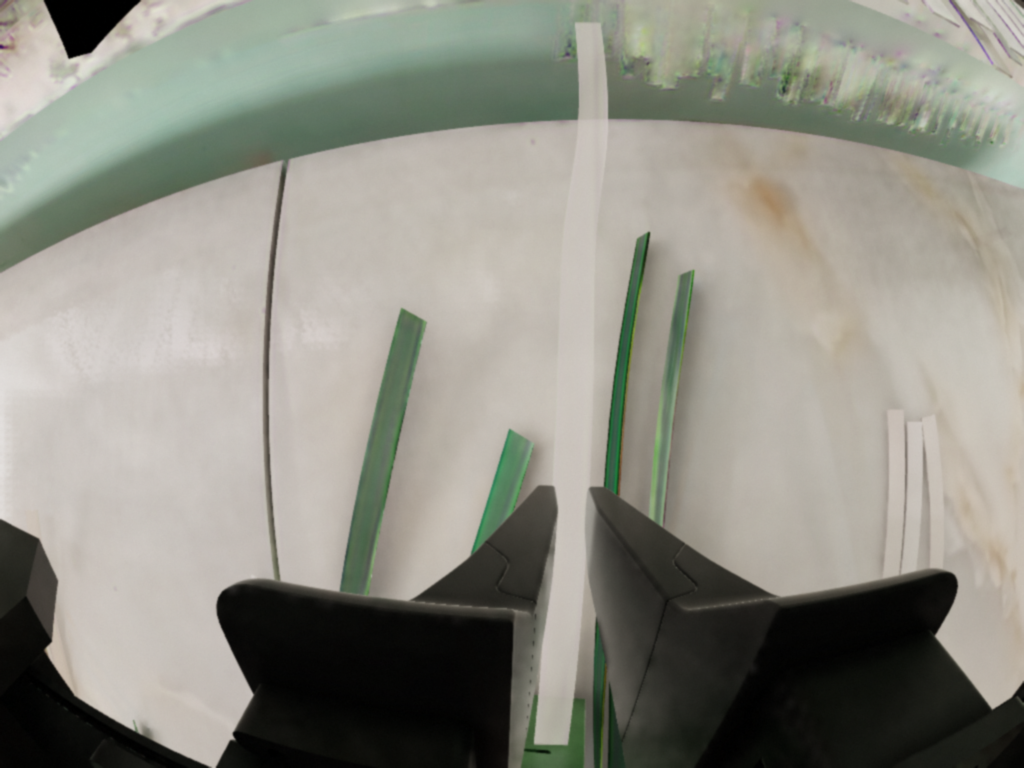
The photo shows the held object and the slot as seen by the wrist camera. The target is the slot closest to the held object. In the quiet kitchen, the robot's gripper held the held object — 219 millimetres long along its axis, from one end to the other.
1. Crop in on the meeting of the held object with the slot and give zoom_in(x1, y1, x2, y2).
zoom_in(470, 628, 610, 768)
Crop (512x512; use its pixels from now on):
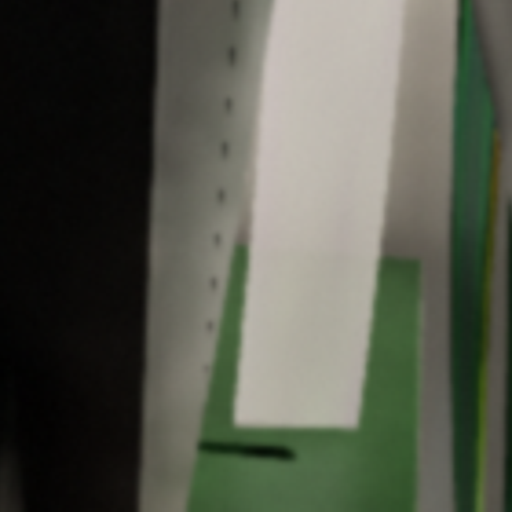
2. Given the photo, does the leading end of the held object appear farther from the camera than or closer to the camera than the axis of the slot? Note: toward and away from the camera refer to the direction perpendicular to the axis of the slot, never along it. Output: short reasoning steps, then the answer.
Leading end at [295, 426], slot at [223, 447]
Gap along the axis ≈ 0.8 mm
Pushed straight in, it lands at [293, 434]
Its miss has a component of 18.1 px farther from the camera
Scale that way ≈ 7.32 px/mm
Offset = 18.1 / 7.32 = 2.5 mm
So: farther
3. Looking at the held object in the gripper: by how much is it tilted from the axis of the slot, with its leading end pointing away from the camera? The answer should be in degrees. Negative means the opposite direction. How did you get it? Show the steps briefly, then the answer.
If it were straight, the held object would be seen about 56° from end-on
It's seen about 54° from end-on
Its tail end leans 56 - 54 = 2° closer to the camera, so its leading end points farther from the camera
So: 2
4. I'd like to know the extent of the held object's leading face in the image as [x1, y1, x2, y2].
[233, 421, 356, 430]
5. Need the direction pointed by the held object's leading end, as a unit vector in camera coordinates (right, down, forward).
[-0.08, 0.99, -0.13]
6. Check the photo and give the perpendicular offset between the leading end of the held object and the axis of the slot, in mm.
5.5 mm
